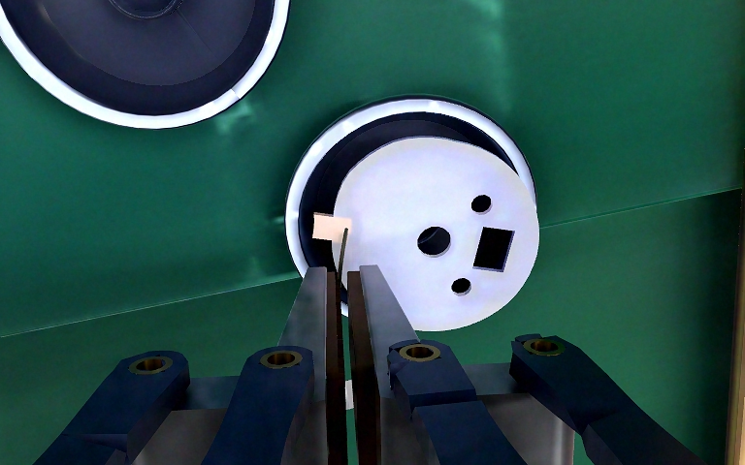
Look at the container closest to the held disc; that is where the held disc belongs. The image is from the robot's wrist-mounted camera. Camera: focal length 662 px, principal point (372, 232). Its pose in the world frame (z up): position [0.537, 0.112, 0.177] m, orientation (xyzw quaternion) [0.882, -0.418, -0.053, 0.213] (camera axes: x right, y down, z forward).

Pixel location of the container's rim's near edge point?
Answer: (375, 119)
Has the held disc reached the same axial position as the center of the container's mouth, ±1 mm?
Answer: No
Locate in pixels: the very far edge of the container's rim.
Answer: (444, 312)
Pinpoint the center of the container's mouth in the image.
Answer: (412, 222)
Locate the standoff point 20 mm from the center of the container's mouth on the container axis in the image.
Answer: (424, 257)
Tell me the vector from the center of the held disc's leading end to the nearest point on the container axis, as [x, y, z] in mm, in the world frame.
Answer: [0.6, 4.5, 0.0]
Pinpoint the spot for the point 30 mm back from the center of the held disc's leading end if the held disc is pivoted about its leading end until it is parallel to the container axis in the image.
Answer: (447, 299)
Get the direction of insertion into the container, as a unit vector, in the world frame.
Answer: [0.00, 0.00, -1.00]
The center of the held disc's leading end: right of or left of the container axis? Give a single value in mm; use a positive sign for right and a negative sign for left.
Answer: 2
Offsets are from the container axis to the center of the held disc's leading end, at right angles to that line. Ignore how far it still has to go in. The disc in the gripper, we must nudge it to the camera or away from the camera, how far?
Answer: To the camera, 4 mm.
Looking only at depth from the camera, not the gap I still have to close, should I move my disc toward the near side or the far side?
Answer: Toward the near side.
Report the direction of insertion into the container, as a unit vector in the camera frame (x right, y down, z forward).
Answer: [-0.08, -0.42, 0.90]
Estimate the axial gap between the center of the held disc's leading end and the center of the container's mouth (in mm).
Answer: 4 mm
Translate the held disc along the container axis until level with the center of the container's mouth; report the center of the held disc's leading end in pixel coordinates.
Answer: (423, 234)
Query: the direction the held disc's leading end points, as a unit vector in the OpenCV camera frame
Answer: [-0.07, -0.41, 0.91]
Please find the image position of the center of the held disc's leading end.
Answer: (425, 240)
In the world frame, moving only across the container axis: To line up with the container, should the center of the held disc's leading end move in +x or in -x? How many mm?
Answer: +x, 1 mm
